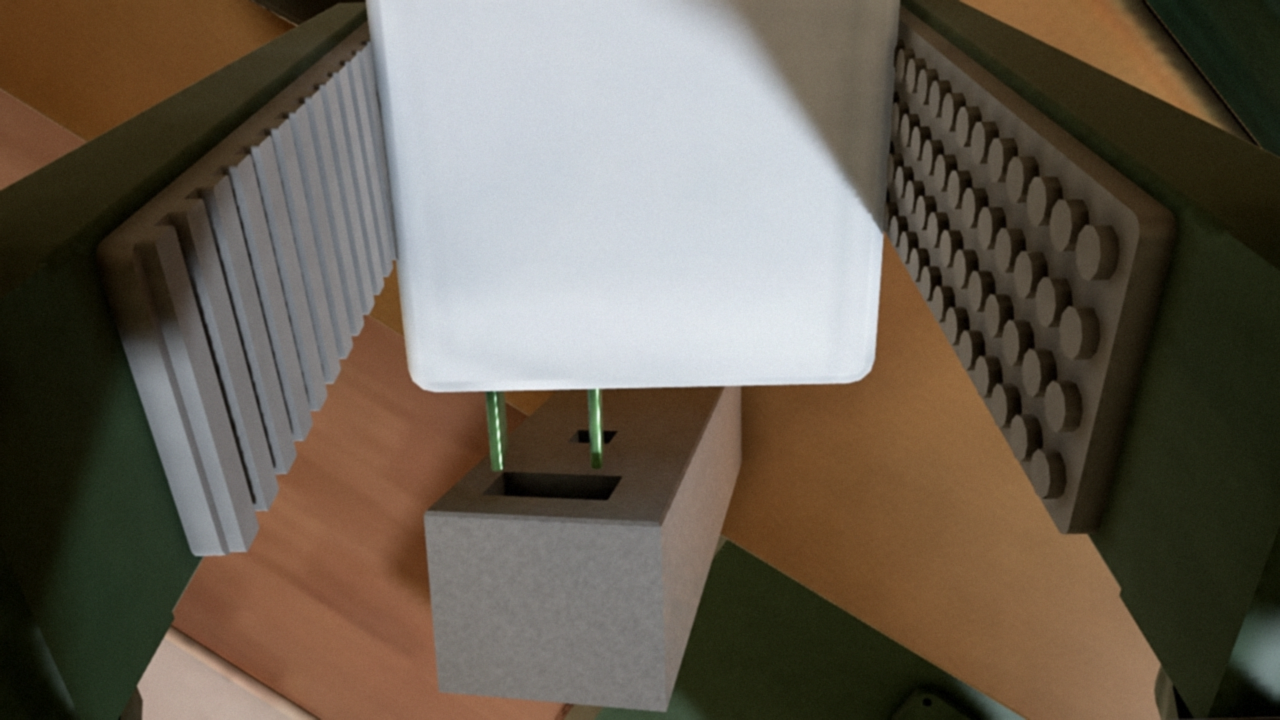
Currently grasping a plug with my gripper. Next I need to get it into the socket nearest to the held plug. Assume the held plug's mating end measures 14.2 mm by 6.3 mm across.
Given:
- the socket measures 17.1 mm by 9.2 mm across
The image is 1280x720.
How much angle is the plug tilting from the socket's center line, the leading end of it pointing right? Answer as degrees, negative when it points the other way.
0
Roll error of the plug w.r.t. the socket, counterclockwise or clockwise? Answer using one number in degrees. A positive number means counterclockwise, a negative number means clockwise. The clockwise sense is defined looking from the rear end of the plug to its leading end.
12
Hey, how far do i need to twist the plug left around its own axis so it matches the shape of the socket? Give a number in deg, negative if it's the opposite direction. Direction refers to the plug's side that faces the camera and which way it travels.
12
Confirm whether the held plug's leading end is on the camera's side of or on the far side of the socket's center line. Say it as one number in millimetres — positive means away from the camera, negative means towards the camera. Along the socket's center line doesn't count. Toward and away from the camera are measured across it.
-2.0
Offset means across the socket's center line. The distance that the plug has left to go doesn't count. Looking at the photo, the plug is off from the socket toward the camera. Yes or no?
Yes
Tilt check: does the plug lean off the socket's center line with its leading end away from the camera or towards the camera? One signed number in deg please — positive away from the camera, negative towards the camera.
8
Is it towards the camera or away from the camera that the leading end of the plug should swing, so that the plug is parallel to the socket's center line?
towards
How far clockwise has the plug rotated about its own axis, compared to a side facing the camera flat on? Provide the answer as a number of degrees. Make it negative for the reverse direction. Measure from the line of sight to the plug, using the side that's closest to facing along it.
6
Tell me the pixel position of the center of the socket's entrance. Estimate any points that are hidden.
(553, 485)
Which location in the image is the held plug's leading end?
(548, 459)
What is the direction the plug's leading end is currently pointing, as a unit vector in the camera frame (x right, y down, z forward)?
[0.02, 0.93, 0.36]
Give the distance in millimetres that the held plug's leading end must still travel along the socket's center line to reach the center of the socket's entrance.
4.3 mm
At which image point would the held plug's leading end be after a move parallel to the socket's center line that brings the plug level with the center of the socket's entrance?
(550, 490)
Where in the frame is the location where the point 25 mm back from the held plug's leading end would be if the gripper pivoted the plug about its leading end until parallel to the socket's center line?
(538, 269)
